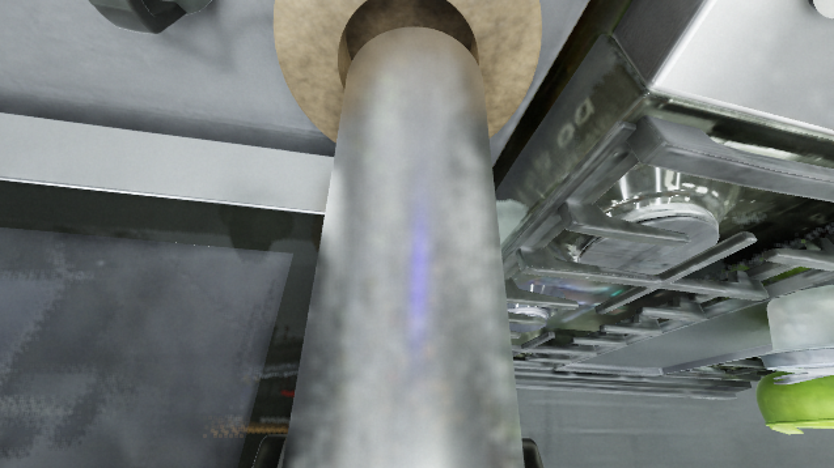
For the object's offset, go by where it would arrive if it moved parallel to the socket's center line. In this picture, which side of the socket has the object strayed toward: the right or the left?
It has strayed toward the right.
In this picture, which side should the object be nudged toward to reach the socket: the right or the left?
It should be nudged toward the left.
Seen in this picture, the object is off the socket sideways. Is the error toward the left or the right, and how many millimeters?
Toward the right, 4 mm
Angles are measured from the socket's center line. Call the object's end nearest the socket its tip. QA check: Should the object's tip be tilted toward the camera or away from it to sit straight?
The tip should be tilted 9° away from the camera.
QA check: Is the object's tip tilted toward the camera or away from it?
The tip is tilted 9° toward the camera.
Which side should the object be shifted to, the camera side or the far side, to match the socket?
The camera side, 8 mm.
